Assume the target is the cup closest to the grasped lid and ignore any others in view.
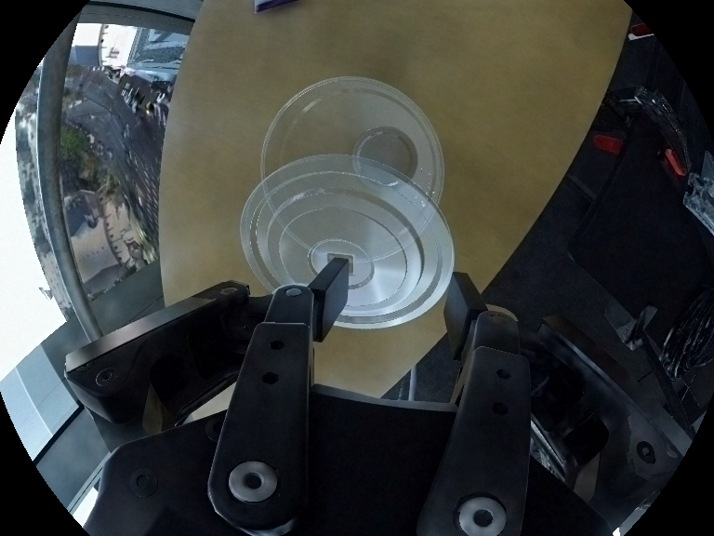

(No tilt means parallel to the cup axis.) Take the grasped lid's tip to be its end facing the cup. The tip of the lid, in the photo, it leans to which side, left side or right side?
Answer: left
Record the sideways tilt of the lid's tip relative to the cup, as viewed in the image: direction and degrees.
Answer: Left, 5°
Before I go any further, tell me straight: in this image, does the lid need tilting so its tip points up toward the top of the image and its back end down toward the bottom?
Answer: No
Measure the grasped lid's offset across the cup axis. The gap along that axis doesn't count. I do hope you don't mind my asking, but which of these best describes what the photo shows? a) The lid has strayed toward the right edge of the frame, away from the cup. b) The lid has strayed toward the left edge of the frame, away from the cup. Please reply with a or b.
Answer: a
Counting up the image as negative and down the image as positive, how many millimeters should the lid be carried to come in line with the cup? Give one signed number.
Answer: -36.3 mm
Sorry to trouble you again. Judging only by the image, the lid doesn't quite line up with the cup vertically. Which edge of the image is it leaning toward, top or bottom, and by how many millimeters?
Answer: Bottom, 36.3 mm
